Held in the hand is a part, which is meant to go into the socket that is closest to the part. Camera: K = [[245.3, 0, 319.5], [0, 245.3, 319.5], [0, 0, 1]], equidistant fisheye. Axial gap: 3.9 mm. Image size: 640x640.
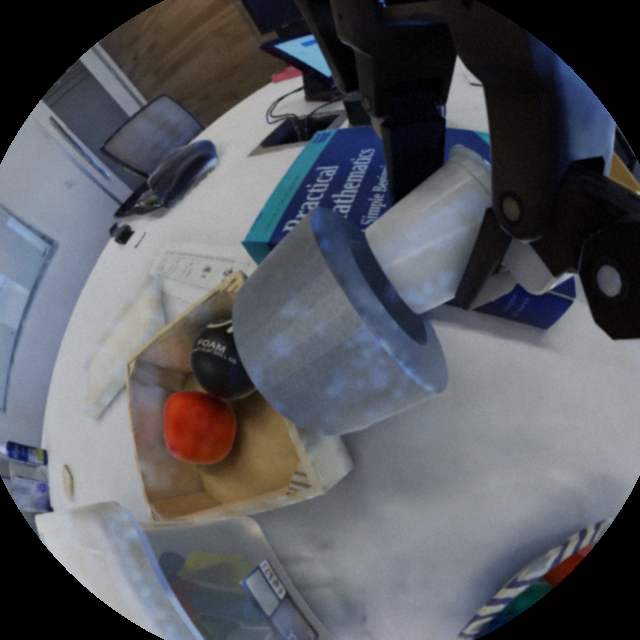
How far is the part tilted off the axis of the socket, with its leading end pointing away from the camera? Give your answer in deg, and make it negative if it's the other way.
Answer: 0
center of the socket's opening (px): (392,289)
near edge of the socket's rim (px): (379,301)
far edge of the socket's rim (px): (400,282)
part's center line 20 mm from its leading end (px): (437,242)
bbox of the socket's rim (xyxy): [350, 239, 427, 345]
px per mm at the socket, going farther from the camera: 0.6
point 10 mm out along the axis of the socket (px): (414,274)
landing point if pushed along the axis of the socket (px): (385,277)
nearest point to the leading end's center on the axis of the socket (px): (401,283)
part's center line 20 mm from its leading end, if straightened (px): (435,239)
